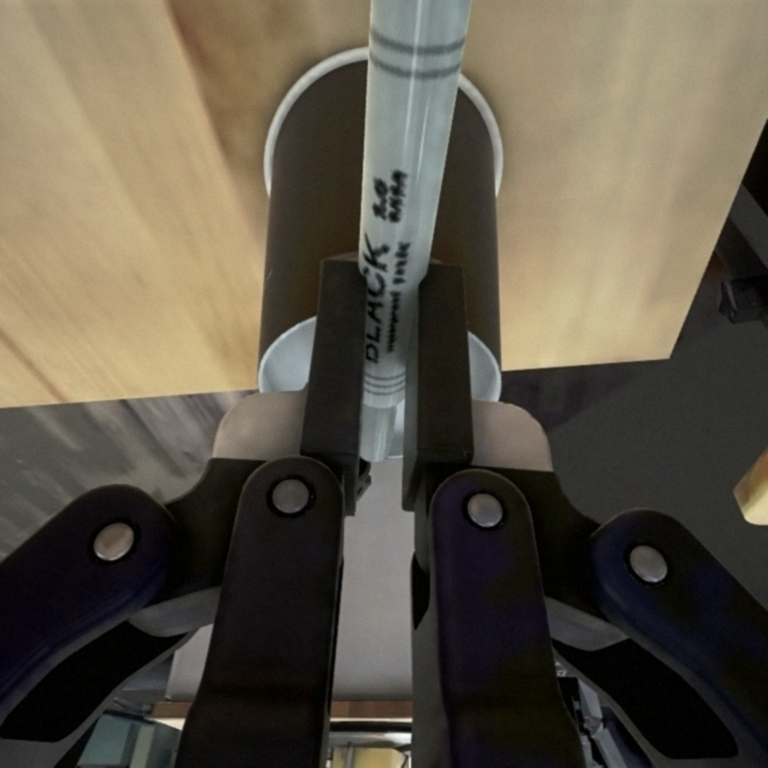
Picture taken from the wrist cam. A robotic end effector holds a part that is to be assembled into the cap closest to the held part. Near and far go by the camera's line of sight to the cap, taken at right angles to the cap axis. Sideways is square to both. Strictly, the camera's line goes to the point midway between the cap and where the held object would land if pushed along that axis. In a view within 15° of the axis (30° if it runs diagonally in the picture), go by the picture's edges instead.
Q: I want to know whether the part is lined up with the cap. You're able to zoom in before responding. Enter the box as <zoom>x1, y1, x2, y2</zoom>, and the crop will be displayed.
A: <zoom>300, 360, 490, 550</zoom>
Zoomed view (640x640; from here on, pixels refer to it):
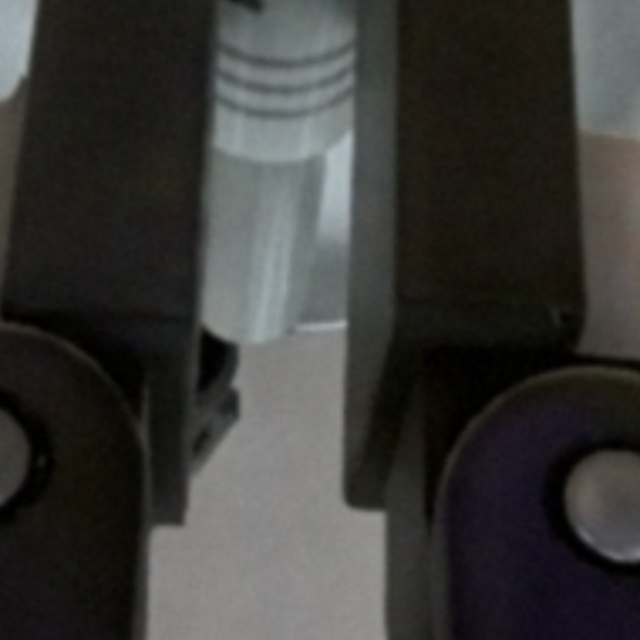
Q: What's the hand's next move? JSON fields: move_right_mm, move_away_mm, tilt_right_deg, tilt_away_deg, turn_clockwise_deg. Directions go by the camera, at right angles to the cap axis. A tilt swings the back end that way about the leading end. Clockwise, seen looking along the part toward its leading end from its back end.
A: {"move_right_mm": -3.1, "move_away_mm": 0.3, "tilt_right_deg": 14, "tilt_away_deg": 12, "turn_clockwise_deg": 0}
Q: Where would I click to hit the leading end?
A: (247, 291)
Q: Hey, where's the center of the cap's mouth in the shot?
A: (167, 339)
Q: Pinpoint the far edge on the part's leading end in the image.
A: (274, 247)
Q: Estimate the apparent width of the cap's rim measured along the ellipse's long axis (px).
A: 128 px
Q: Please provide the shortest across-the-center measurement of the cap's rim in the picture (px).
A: 103 px
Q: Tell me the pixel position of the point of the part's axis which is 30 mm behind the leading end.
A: (273, 53)
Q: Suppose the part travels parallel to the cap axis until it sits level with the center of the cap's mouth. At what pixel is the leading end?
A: (197, 364)
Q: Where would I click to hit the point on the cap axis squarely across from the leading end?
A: (215, 266)
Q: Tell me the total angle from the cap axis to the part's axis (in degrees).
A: 19°
